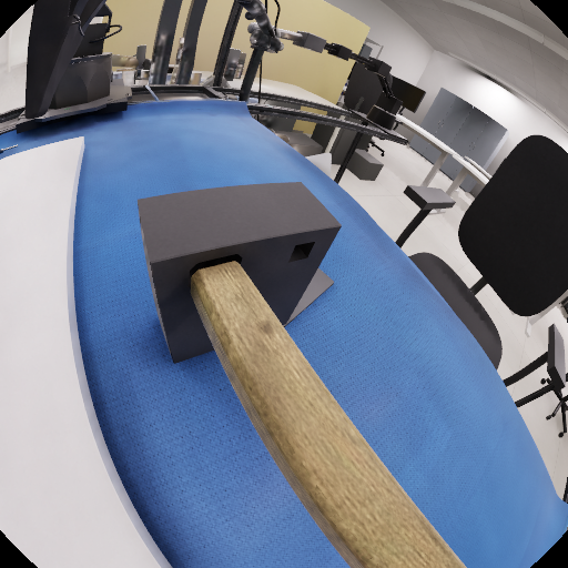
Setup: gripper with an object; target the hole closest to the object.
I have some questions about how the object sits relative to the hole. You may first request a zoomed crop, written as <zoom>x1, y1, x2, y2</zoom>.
<zoom>80, 210, 350, 480</zoom>
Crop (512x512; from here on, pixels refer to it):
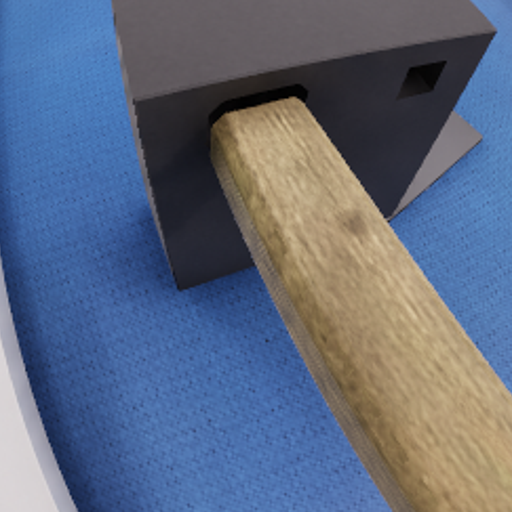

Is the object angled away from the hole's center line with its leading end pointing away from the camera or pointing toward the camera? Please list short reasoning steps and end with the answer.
If it were straight, the object would be seen about 56° from end-on
It's seen about 48° from end-on
Its back end leans 56 - 48 = 8° toward the camera, so its leading end points away from the camera
So: Away

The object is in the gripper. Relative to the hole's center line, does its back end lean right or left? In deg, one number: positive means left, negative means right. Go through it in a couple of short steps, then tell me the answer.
Leading end at (255,128)
50 mm back along its center line: (416,398)
If it were straight, that would be at (401,408)
The difference has a component of 17.4 px right
At about 7.79 px/mm, that's 17.4 / 7.79 = 2.2 mm
Its back end leans asin(2.2 / 50) = 3° that way, so its leading end points left
So: -3

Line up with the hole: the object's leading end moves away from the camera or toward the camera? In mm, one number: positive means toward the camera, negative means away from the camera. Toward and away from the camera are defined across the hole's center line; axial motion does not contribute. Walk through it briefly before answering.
Leading end at (255,128), hole at (256,118)
Gap along the axis ≈ 1.8 mm
Pushed straight in, it lands at (251,120)
Its miss has a component of 0.4 px toward the camera
Scale that way ≈ 3.38 px/mm
Offset = 0.4 / 3.38 = 0.1 mm
So: -0.1
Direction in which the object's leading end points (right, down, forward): [-0.51, -0.67, 0.54]
